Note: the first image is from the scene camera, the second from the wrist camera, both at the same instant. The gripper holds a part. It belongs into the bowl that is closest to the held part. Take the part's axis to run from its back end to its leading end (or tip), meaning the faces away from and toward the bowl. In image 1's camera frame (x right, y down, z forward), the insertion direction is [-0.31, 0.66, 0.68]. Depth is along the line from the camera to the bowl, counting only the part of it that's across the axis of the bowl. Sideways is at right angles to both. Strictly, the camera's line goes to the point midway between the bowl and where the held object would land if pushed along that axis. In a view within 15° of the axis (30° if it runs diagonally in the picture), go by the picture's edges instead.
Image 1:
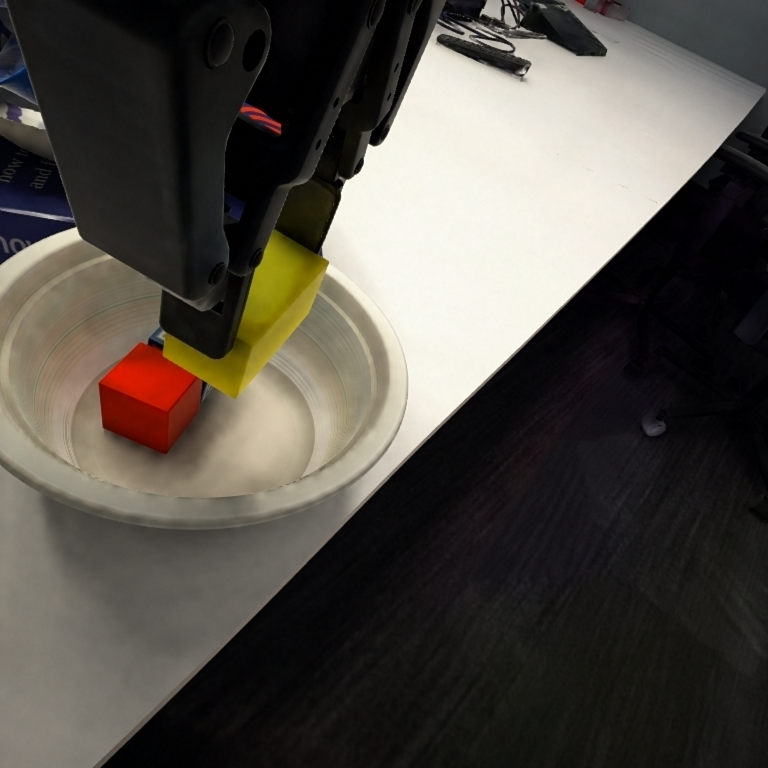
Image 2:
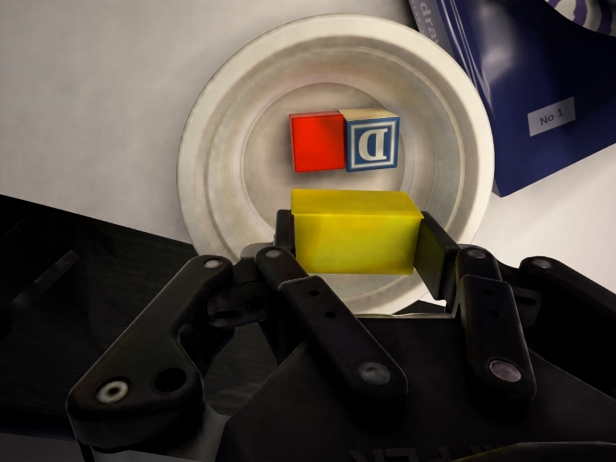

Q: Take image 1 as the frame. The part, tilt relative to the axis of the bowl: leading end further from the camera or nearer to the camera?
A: further
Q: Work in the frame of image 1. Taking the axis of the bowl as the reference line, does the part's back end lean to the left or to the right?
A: right
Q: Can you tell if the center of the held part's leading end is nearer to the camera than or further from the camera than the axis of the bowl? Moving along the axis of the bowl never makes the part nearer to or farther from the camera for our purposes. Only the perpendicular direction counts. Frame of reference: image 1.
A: nearer
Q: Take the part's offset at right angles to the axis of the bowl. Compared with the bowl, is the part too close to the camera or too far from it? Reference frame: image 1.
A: Too close
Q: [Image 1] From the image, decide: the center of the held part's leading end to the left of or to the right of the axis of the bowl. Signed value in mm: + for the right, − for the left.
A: 10.6
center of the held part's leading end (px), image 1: [242, 332]
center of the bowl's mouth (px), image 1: [212, 334]
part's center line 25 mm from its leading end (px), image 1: [256, 285]
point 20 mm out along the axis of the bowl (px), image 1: [217, 293]
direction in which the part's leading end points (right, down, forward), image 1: [-0.38, 0.57, 0.73]
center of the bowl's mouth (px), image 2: [340, 193]
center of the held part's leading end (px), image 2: [346, 217]
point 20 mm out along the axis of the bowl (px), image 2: [348, 205]
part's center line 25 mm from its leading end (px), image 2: [353, 241]
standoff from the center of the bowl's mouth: 5.4 mm
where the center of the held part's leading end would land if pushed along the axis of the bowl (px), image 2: [344, 213]
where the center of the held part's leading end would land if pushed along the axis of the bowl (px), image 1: [240, 343]
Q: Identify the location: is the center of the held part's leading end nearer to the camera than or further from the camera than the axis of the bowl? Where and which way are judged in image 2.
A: further
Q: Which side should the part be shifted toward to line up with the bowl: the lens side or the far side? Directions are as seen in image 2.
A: the lens side
